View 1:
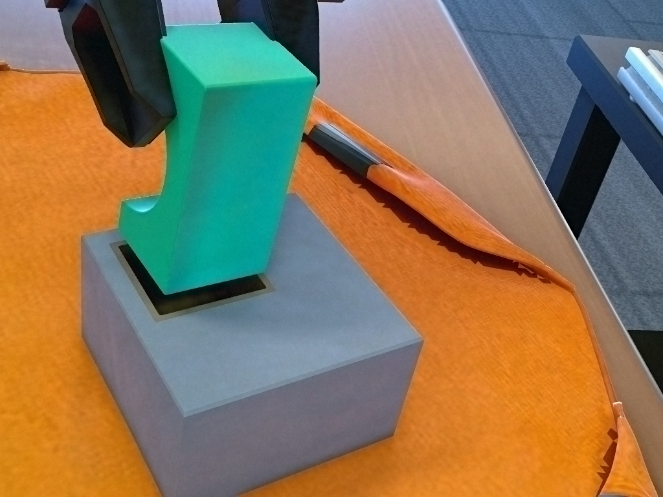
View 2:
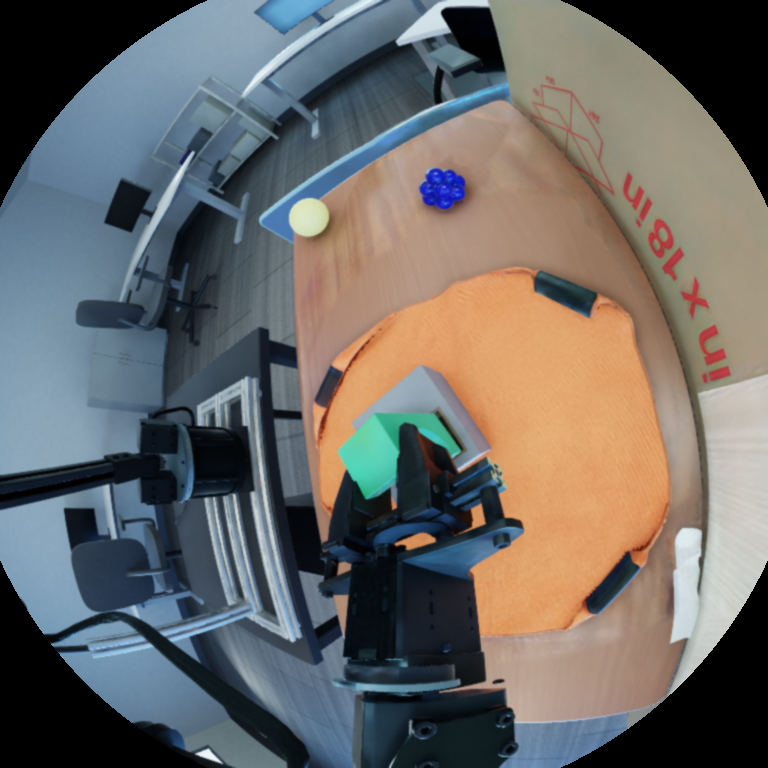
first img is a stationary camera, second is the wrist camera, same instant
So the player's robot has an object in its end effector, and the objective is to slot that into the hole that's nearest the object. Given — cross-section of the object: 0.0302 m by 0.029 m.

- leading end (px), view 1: (191, 251)
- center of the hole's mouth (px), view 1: (191, 266)
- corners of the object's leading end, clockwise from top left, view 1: (116, 228), (213, 211), (265, 273), (165, 297)
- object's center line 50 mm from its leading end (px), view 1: (225, 89)
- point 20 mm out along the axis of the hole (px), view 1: (197, 207)
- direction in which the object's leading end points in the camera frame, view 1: [-0.25, 0.78, 0.58]
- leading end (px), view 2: (430, 446)
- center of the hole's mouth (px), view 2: (431, 443)
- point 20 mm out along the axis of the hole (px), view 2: (418, 445)
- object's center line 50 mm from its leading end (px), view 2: (382, 455)
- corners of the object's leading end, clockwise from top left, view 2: (402, 442), (434, 413), (461, 451), (426, 478)
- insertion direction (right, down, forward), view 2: [0.52, 0.12, 0.84]
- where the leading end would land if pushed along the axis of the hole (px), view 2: (432, 446)
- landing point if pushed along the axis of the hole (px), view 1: (190, 262)
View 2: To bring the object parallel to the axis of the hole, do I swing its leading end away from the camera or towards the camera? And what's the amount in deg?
away, 5 degrees
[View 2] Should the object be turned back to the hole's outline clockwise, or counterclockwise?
clockwise
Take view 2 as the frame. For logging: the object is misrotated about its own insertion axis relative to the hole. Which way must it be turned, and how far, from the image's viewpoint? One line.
clockwise 4 degrees
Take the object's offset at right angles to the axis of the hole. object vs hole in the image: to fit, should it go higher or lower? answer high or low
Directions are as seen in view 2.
high
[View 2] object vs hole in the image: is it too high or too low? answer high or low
low
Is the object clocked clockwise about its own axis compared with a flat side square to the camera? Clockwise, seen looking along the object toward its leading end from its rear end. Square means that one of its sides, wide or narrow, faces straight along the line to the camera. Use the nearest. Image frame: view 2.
no
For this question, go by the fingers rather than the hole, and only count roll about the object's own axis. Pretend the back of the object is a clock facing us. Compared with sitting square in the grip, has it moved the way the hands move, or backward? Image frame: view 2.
It has moved backward, 6°.
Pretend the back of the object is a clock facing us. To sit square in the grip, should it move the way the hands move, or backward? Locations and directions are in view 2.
It should move the way the hands move, 6°.
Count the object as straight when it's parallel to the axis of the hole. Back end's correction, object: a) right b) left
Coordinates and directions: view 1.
b
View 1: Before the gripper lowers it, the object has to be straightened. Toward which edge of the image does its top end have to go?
Left
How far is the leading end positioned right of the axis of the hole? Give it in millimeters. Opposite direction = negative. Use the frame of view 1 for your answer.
-0.6
